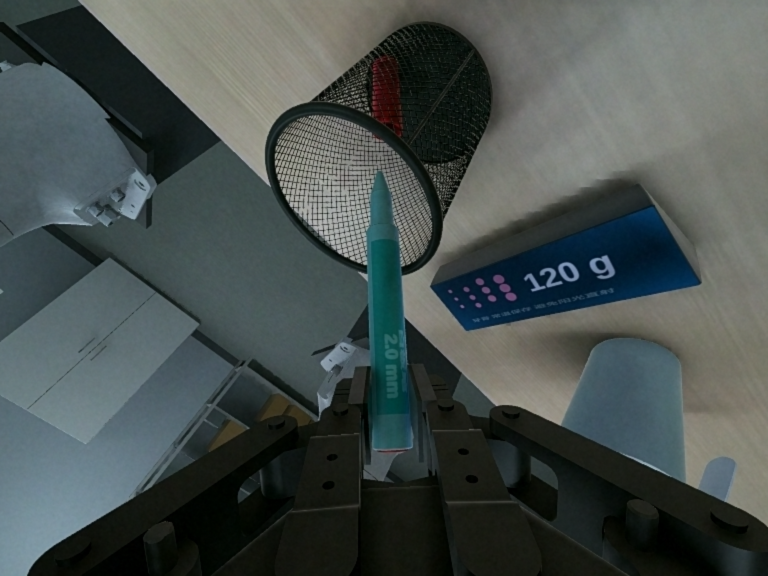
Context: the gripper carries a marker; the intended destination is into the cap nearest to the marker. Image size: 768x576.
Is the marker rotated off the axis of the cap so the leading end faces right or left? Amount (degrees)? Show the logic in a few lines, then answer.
Leading end at [379, 172]
50 mm back along its center line: [383, 258]
If it were straight, that would be at [381, 262]
The difference has a component of 2.1 px right
At about 2.04 px/mm, that's 2.1 / 2.04 = 1.0 mm
Its tail end leans asin(1.0 / 50) = 1° that way, so its leading end points left
=> 1 degree left
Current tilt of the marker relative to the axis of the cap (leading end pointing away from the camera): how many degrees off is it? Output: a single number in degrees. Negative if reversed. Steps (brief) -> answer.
If it were straight, the marker would be seen about 59° from end-on
It's seen about 52° from end-on
Its tail end leans 59 - 52 = 7° closer to the camera, so its leading end points farther from the camera
=> 7
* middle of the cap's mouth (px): [387, 132]
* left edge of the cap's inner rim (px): [374, 132]
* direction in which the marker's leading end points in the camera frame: [-0.04, -0.94, 0.34]
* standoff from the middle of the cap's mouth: 23.7 mm
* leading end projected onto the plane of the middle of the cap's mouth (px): [378, 133]
